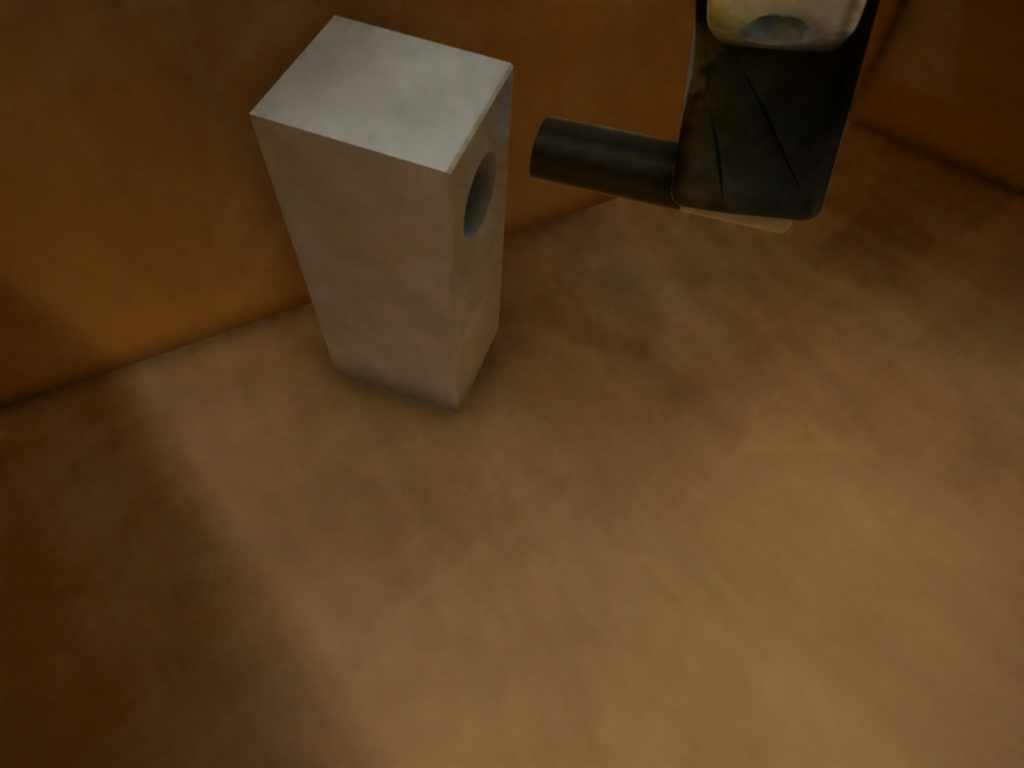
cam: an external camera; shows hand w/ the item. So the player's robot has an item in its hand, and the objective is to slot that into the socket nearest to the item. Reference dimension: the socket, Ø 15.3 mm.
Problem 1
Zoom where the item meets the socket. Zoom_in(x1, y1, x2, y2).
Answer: zoom_in(380, 0, 700, 320)
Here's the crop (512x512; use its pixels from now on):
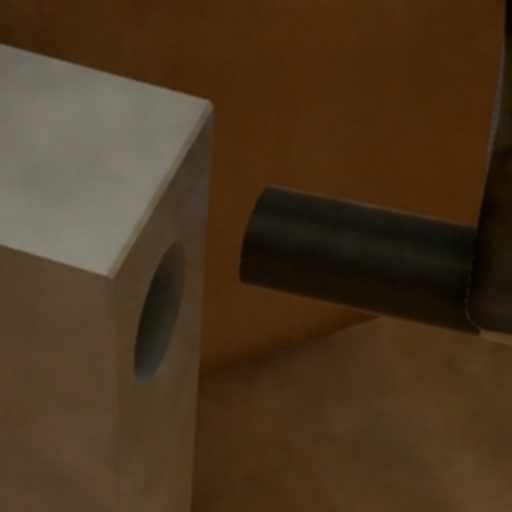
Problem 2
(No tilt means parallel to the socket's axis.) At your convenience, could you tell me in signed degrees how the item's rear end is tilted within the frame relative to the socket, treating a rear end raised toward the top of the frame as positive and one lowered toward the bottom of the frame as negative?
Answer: +3°
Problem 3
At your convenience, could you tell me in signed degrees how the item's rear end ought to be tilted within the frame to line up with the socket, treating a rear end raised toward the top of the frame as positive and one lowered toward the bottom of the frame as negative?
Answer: -3°
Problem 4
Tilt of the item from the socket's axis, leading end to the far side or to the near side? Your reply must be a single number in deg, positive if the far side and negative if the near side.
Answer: 3
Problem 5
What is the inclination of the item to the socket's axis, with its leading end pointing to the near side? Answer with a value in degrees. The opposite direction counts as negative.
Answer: -3
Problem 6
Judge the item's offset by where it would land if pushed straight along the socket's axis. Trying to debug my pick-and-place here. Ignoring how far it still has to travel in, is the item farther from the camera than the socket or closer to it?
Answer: Farther
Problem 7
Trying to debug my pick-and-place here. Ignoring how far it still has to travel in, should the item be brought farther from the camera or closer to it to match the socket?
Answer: Closer
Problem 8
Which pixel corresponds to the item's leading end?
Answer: (251, 234)
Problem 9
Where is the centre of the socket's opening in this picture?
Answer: (160, 314)
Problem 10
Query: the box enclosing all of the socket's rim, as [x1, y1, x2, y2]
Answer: [133, 241, 186, 385]
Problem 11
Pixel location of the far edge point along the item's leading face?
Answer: (262, 240)
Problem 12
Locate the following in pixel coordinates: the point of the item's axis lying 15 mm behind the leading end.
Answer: (390, 265)
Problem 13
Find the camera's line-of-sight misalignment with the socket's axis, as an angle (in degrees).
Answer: 75°
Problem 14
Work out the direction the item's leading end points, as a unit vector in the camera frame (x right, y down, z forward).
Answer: [-0.94, -0.27, 0.19]
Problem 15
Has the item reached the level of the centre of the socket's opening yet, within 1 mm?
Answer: no
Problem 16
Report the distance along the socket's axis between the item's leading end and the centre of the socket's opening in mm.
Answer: 6.7 mm
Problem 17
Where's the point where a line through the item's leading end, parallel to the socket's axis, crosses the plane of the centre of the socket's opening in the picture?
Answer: (192, 217)
